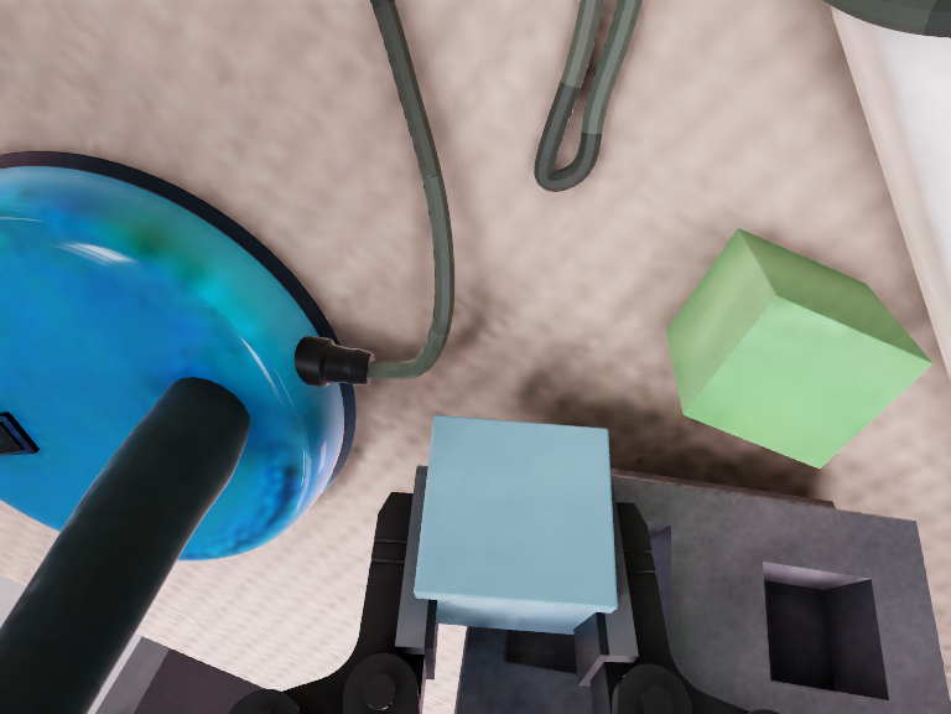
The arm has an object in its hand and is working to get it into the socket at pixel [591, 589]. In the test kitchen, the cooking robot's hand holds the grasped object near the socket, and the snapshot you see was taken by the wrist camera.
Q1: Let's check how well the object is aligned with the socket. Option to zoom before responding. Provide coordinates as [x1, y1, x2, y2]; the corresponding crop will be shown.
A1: [210, 134, 790, 714]
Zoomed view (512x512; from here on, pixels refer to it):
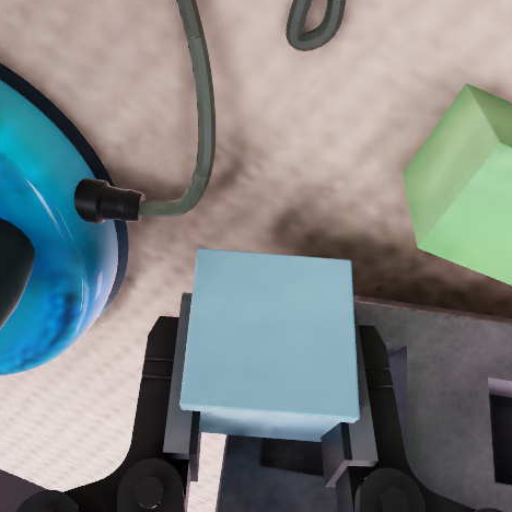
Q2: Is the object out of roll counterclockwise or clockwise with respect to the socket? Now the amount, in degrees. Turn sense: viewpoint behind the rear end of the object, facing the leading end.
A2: counterclockwise, 5 deg
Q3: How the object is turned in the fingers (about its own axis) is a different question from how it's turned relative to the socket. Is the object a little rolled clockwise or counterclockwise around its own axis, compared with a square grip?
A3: clockwise
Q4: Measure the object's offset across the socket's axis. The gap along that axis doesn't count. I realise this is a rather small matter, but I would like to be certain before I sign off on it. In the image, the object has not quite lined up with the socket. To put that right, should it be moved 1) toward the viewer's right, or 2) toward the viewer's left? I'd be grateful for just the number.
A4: 1
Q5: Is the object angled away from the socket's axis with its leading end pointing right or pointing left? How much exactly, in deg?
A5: left, 2 deg
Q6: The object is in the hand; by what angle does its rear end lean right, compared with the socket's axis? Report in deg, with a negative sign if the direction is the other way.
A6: +2
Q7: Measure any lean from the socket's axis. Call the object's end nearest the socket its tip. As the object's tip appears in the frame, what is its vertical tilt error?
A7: Tip tilted down
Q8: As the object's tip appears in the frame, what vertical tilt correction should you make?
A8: Tip tilted up
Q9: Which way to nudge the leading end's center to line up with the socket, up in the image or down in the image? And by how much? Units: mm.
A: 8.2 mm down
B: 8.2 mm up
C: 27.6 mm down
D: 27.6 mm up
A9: A
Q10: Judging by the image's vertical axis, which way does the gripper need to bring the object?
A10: Down
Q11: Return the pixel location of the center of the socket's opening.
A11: [336, 402]
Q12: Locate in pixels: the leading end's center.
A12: [259, 367]
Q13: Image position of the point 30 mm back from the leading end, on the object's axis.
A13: [271, 335]
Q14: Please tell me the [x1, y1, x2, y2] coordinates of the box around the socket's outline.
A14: [258, 324, 407, 491]
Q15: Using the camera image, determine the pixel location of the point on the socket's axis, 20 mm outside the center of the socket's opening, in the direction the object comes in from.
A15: [352, 391]
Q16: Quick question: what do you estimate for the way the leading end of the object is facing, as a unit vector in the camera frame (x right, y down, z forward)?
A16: [-0.05, 0.51, 0.86]
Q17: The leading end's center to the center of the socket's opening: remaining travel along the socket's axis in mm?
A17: Hard to tell from nearly end-on: probably 0 to 17 mm. A side view would settle it.
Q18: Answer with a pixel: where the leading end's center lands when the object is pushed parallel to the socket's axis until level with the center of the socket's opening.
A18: [259, 370]
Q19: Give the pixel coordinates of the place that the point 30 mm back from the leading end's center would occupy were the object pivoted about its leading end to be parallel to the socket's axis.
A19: [268, 342]
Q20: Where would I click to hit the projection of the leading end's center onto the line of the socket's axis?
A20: [339, 400]
